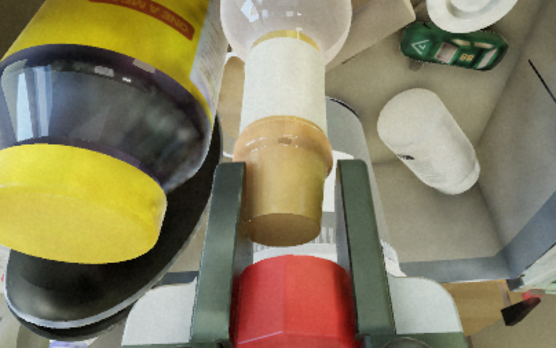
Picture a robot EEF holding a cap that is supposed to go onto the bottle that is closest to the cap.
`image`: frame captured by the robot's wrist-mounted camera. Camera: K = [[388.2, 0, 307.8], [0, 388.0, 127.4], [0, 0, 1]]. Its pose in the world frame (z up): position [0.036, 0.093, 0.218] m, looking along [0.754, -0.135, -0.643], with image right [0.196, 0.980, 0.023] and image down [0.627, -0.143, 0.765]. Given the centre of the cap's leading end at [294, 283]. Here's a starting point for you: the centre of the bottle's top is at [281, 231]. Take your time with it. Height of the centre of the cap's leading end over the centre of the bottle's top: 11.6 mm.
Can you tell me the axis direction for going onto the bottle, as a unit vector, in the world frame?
[0.00, 0.00, -1.00]
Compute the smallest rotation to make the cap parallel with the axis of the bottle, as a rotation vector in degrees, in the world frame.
[2, 8, 0]
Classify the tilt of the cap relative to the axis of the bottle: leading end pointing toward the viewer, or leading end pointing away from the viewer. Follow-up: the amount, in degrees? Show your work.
If it were straight, the cap would be seen about 72° from end-on
It's seen about 63° from end-on
Its back end leans 72 - 63 = 9° toward the viewer, so its leading end points away from the viewer
Answer: away, 9 degrees
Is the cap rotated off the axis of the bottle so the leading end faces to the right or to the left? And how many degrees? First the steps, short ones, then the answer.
Leading end at [294, 283]
10 mm back along its center line: [294, 333]
If it were straight, that would be at [294, 335]
The difference has a component of 0.2 px to the right
At about 5.16 px/mm, that's 0.2 / 5.16 = 0.0 mm
Its back end leans asin(0.0 / 10) = 0° that way
Answer: 0 degrees
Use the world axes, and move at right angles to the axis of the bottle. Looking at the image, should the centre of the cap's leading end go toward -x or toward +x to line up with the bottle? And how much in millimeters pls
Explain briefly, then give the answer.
Move to the right ≈ -2.9 mm, along [0.24, 0.97, 0.00]
Move away from the viewer ≈ -0.3 mm, along [0.97, -0.24, 0.00]
x: -2.9 × 0.24 + -0.3 × 0.97 = -1.0 mm
Answer: -x, 1.0 mm
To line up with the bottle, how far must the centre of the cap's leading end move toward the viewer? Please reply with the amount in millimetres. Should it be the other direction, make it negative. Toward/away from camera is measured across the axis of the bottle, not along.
0.3
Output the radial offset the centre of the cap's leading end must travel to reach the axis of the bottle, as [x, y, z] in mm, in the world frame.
[-1.0, -2.8, 0.0]
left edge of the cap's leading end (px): [237, 283]
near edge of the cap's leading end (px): [295, 253]
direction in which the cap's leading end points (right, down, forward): [-0.03, -0.66, 0.75]
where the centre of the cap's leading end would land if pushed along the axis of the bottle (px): [294, 232]
